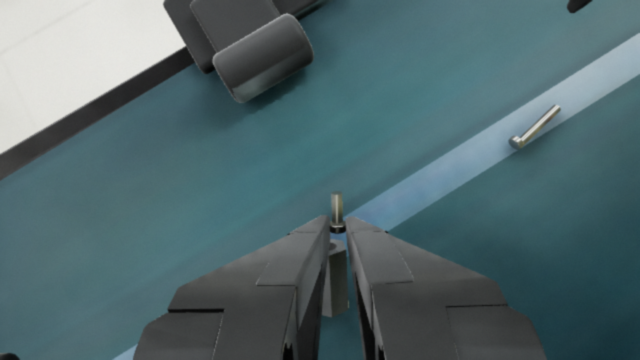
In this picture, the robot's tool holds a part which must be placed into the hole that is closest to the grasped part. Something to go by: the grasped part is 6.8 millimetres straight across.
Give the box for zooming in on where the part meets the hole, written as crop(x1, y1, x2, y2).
crop(280, 180, 390, 290)
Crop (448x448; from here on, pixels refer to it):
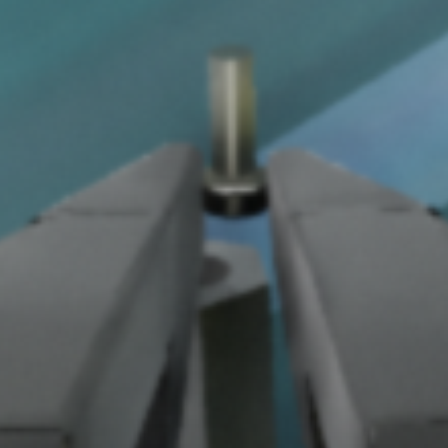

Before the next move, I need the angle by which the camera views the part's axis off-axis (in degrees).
65.9°

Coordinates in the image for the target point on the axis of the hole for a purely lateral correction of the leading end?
(186, 171)

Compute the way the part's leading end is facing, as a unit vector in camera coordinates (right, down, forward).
[0.04, 0.95, 0.30]

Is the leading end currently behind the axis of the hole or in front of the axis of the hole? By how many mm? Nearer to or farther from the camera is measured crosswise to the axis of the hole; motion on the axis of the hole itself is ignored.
In front, 8.3 mm

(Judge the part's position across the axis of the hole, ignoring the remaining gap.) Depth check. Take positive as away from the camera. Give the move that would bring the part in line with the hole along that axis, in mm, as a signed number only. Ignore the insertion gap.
+8.3

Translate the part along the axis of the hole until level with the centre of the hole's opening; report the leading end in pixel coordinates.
(240, 308)

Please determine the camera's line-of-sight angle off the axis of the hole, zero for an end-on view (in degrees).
64.4°

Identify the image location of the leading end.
(236, 205)

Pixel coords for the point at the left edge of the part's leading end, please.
(198, 206)

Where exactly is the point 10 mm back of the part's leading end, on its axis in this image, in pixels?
(233, 101)

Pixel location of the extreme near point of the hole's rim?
(191, 288)

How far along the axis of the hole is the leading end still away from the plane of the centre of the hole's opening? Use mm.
10.3 mm

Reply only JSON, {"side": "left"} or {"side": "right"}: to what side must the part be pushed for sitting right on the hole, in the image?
{"side": "left"}

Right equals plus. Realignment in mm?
-4.5 mm

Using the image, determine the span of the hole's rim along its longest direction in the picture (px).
79 px

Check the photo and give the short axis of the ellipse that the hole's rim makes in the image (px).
35 px

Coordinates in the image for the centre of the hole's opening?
(191, 270)
